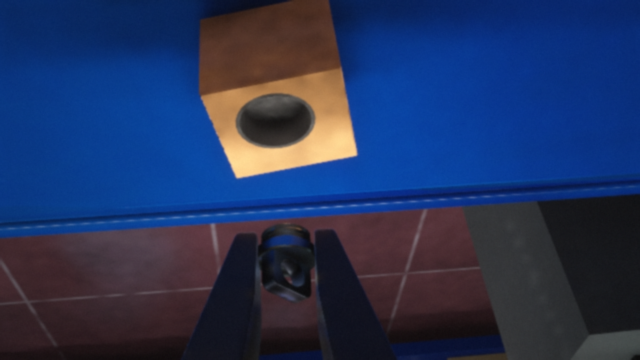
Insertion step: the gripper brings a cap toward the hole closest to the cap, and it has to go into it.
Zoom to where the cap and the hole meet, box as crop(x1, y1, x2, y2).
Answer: crop(90, 30, 390, 330)
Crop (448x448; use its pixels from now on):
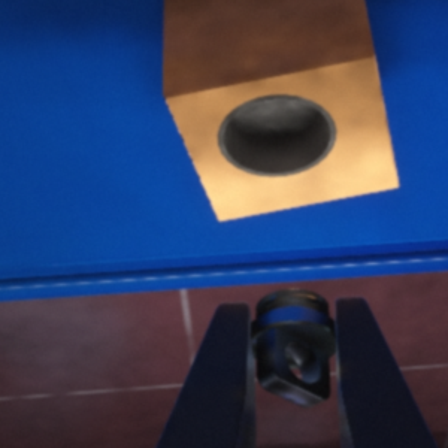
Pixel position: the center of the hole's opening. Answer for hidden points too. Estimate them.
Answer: [277, 137]
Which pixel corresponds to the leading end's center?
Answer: [292, 307]
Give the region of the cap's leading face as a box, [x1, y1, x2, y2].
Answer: [255, 287, 328, 326]
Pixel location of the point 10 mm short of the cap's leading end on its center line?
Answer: [293, 371]
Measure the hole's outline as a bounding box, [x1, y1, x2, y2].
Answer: [223, 99, 330, 172]
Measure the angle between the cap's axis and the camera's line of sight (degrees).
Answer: 57
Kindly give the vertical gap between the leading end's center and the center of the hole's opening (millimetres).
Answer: 30.6
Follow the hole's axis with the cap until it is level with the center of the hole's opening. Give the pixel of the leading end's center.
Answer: [277, 146]
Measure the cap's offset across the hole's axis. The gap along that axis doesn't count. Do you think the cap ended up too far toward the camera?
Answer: No
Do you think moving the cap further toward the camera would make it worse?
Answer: No
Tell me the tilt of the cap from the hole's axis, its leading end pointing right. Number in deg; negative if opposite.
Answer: 3
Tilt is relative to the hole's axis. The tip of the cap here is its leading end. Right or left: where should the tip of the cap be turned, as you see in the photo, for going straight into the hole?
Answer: left
